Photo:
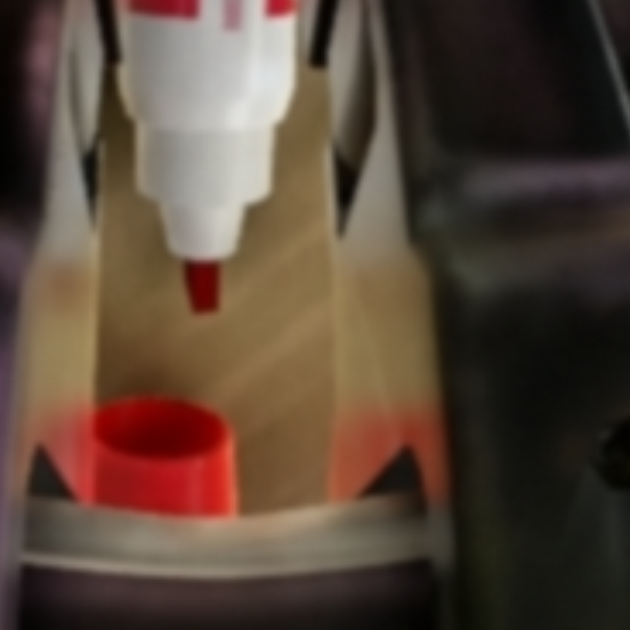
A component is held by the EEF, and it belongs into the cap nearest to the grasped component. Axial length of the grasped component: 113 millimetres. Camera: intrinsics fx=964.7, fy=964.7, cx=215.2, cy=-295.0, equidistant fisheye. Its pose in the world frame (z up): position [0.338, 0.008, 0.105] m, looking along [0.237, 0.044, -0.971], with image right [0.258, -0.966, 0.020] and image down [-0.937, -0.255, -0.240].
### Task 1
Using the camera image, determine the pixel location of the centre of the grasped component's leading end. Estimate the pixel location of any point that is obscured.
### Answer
[202, 308]
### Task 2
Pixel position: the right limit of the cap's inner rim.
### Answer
[224, 429]
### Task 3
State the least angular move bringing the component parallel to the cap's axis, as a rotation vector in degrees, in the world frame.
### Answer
[-1, 2, 0]
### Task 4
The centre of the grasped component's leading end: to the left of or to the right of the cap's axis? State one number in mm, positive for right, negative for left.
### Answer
4.4
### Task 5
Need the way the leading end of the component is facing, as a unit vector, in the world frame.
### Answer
[-0.97, -0.24, -0.04]
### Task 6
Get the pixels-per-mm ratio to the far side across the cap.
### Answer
4.3
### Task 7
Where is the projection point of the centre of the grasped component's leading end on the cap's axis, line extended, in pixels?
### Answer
[158, 301]
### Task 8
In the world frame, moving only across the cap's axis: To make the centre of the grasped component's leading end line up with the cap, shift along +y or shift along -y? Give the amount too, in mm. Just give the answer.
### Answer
+y, 4.3 mm
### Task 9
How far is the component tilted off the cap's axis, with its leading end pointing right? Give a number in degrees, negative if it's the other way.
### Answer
0
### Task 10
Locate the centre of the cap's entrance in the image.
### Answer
[156, 428]
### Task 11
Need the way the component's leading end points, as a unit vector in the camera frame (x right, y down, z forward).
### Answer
[-0.02, 0.98, -0.20]
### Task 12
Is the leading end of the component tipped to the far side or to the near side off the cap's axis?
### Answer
Far side
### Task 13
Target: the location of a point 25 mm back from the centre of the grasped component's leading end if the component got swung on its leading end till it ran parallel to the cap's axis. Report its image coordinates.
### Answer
[209, 70]
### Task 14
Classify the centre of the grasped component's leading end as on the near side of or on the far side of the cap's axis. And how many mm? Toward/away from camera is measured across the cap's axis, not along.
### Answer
Near side, 1.8 mm
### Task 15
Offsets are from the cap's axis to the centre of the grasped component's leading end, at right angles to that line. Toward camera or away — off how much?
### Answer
1.8 mm toward the camera.
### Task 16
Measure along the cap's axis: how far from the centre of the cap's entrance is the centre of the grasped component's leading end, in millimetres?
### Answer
15.5 mm
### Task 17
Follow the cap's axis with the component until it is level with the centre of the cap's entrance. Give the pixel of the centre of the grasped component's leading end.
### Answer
[199, 437]
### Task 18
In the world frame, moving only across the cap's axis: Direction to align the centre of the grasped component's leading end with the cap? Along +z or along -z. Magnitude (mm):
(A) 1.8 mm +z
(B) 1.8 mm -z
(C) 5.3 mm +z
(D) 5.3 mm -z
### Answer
B
